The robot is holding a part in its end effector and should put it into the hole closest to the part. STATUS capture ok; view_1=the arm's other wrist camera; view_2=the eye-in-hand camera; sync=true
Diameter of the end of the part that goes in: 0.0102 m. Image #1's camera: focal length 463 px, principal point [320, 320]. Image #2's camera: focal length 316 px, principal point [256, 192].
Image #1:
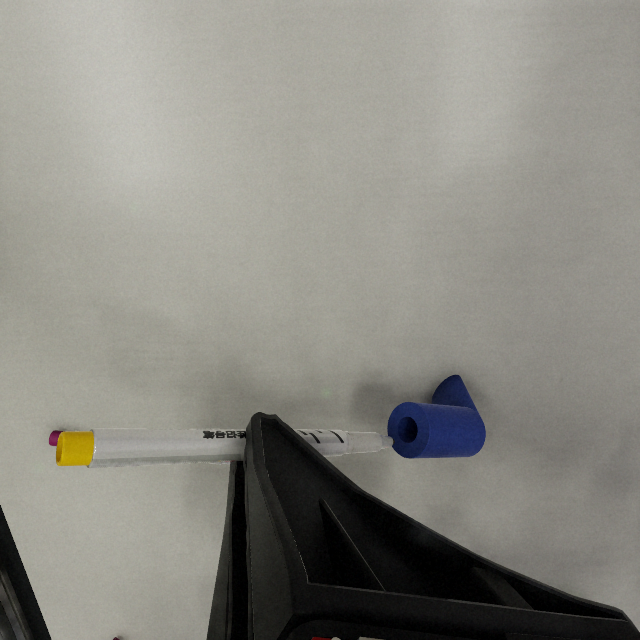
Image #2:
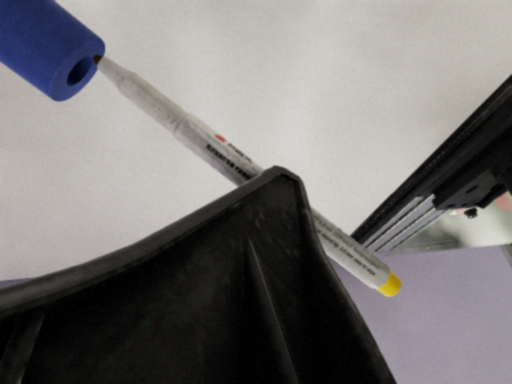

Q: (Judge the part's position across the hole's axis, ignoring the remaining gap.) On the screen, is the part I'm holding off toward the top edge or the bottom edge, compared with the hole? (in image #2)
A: top
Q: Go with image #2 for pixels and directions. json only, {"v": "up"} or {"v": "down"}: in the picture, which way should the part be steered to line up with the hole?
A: {"v": "down"}
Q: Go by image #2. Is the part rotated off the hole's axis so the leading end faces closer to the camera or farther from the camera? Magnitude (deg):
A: farther, 1°
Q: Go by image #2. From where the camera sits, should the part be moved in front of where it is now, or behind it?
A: behind
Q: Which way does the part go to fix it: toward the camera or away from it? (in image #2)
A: Away from the camera, 5 mm.
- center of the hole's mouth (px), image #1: [407, 429]
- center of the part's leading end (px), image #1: [393, 441]
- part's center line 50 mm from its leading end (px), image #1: [302, 443]
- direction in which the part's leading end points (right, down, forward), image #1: [0.78, 0.15, 0.61]
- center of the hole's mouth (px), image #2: [79, 71]
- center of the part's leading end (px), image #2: [94, 56]
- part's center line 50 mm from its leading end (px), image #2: [227, 159]
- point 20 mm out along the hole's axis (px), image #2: [135, 113]
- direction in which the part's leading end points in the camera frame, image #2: [-0.77, -0.59, -0.23]
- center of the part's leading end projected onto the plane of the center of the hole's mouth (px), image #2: [87, 51]
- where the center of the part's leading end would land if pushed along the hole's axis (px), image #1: [397, 441]
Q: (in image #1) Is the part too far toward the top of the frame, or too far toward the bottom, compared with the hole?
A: Too far toward the bottom
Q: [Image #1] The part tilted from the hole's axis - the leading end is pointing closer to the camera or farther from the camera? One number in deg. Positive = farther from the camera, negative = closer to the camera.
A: 0
